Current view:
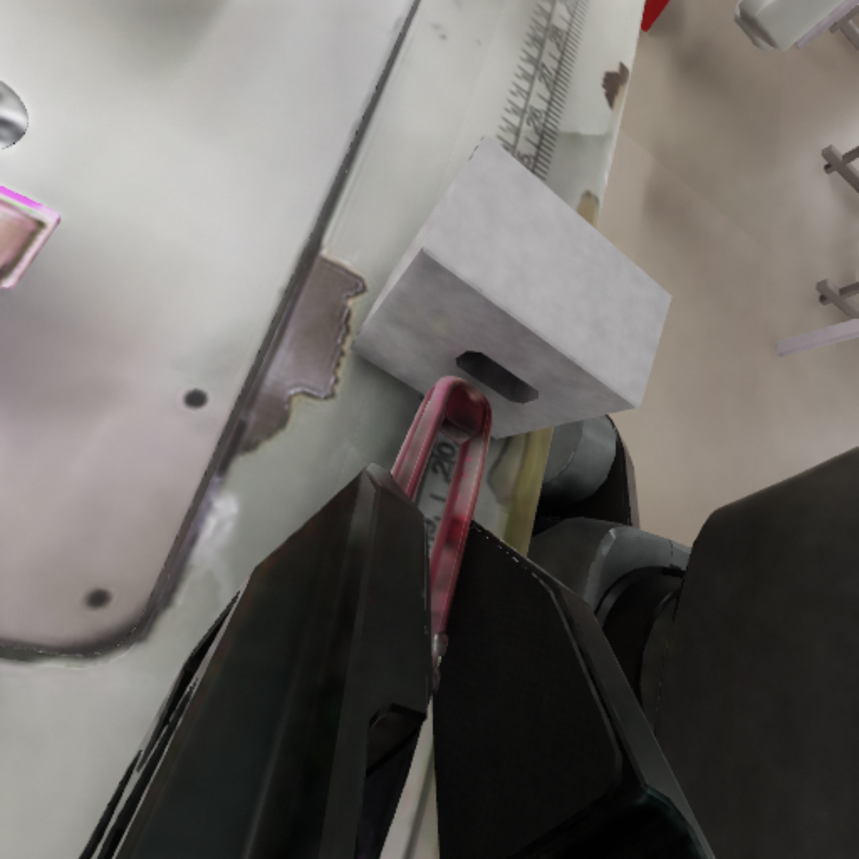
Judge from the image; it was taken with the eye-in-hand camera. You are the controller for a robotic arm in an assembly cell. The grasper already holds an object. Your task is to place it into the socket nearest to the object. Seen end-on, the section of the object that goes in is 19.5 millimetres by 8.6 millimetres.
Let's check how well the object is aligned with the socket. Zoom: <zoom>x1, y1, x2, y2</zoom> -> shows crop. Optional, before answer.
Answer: <zoom>340, 290, 600, 550</zoom>
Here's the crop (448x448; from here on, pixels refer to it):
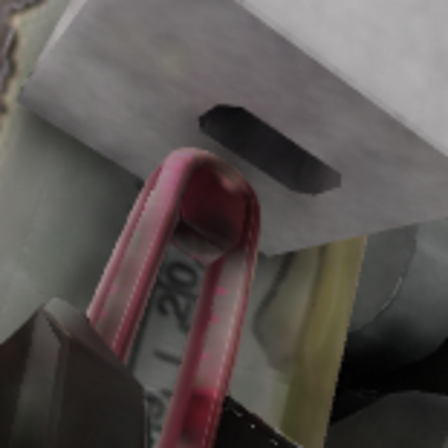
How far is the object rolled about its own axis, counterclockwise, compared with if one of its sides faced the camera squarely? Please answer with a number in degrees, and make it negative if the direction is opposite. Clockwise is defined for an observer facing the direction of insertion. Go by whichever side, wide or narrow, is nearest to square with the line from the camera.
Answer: -25.4
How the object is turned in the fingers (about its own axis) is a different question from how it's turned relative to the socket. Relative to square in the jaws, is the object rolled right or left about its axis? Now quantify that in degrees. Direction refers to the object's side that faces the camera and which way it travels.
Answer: Right, 1.4 deg
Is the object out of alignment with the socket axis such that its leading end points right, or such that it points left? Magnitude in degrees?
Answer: Left, 4.8 deg
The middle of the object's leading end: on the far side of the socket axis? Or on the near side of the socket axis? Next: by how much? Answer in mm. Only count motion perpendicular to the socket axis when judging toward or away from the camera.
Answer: Far side, 5.0 mm
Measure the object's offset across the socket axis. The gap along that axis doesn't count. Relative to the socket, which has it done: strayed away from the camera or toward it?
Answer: away
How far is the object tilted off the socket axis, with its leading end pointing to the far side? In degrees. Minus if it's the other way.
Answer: +23.3
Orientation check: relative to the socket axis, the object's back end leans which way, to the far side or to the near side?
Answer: Near side
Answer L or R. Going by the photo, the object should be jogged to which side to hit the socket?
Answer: R
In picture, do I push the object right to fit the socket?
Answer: Yes
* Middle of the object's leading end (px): (216, 171)
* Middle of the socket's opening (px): (269, 152)
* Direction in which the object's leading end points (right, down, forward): [0.26, -0.70, 0.67]
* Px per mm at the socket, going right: 6.6
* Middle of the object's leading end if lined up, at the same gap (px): (260, 174)
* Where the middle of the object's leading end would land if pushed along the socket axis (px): (225, 150)
